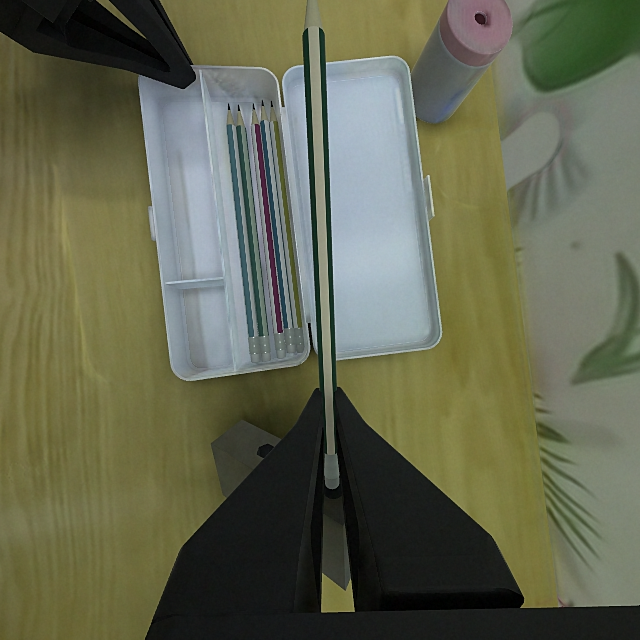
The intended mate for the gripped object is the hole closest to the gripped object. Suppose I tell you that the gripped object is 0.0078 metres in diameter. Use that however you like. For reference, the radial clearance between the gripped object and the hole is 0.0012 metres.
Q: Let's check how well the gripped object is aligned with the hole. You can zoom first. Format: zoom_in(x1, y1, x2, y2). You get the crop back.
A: zoom_in(270, 390, 380, 500)
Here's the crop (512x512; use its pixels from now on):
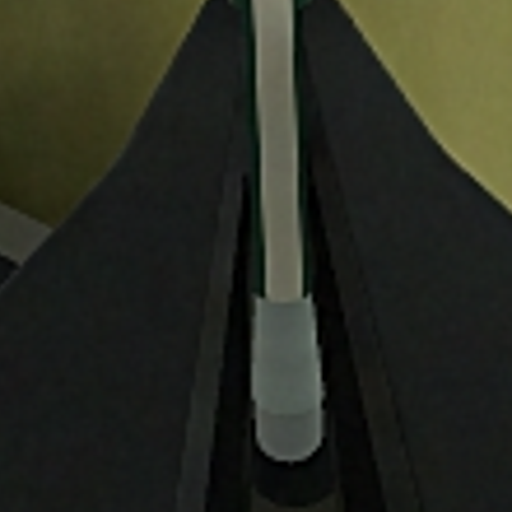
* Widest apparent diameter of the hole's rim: 104 px
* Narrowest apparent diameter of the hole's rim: 97 px
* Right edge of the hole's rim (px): [346, 454]
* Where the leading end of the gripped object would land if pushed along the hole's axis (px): [290, 456]
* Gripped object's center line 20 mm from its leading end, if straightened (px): [281, 278]
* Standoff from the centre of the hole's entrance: 2 mm
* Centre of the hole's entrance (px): [294, 456]

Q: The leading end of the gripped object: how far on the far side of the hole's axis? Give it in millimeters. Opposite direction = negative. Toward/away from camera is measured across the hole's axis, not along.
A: 0

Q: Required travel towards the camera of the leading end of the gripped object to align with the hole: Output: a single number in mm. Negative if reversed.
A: 0
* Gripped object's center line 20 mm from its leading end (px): [282, 260]

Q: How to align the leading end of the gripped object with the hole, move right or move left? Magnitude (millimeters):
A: 0 mm
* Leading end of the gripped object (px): [289, 438]

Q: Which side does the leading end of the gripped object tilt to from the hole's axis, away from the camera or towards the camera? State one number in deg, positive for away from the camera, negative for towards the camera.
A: -7

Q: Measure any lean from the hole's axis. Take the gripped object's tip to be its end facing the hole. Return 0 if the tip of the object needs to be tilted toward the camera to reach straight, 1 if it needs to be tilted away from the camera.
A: 1
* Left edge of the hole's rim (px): [242, 458]
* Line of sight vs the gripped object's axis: 45°
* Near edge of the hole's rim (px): [297, 508]
